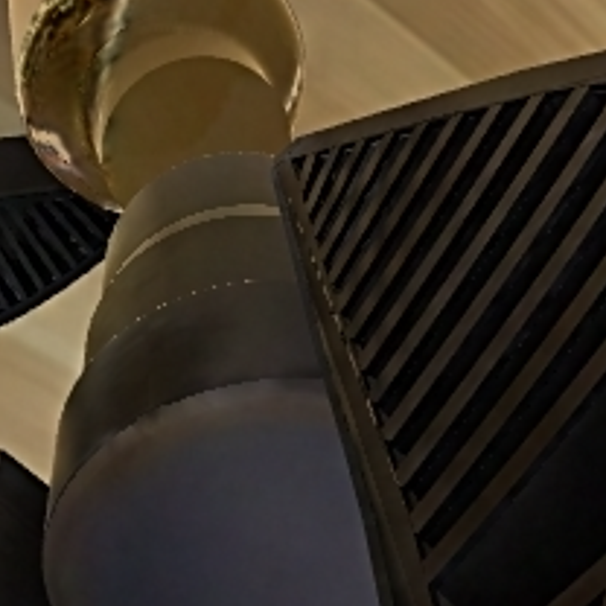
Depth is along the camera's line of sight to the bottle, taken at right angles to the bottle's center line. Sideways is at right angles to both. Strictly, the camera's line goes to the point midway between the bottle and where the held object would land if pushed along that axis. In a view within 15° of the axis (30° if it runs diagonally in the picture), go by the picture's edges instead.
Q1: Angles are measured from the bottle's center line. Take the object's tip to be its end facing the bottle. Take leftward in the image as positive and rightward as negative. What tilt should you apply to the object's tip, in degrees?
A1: 7°
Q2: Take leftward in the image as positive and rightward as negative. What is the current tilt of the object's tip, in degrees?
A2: -7°
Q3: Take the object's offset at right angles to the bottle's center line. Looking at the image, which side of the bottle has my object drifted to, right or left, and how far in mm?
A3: Left, 1.9 mm
